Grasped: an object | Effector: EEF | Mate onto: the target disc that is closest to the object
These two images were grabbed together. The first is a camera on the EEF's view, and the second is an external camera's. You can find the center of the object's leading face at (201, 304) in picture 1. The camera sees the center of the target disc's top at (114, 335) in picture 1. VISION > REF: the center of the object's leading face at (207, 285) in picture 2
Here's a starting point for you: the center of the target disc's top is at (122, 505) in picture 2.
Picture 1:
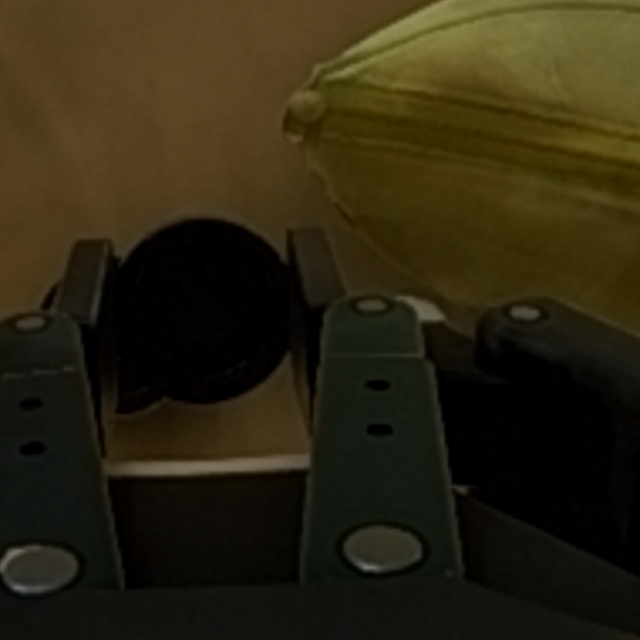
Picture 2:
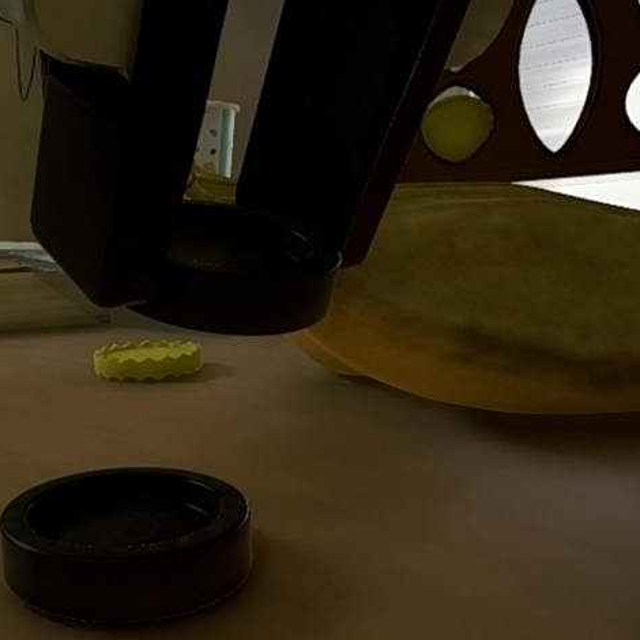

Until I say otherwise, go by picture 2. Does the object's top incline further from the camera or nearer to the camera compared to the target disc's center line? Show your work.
If it were straight, the object would be seen about 85° from end-on
It's seen about 69° from end-on
Its top leans 85 - 69 = 16° nearer to the camera, so its bottom points further from the camera
=> Nearer

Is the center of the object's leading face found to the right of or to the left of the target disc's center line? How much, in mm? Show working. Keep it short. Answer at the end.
Bottom at (207, 285), target disc at (122, 505)
Gap along the axis ≈ 26.1 mm
Pushed straight on, it lands at (216, 473)
Its miss has a component of 95.5 px to the right
Scale that way ≈ 7.59 px/mm
Offset = 95.5 / 7.59 = 12.6 mm
=> Right, 12.6 mm

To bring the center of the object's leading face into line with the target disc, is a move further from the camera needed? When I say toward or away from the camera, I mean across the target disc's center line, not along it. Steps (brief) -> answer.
Bottom at (207, 285), target disc at (122, 505)
Gap along the axis ≈ 26.1 mm
Pushed straight on, it lands at (216, 473)
Its miss has a component of 28.0 px further from the camera
Scale that way ≈ 2.6 px/mm
Offset = 28.0 / 2.6 = 10.8 mm
=> No
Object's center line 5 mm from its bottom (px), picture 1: (202, 310)
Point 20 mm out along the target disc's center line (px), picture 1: (107, 322)
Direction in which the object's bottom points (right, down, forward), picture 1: [-0.06, -0.19, 0.98]
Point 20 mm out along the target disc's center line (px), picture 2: (111, 349)
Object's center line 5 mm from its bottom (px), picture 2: (214, 250)
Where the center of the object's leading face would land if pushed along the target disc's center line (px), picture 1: (197, 322)

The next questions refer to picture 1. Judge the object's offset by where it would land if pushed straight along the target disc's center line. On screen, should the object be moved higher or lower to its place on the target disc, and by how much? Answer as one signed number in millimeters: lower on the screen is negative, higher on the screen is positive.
-2.6 mm

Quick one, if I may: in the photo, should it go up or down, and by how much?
Down, 2.6 mm
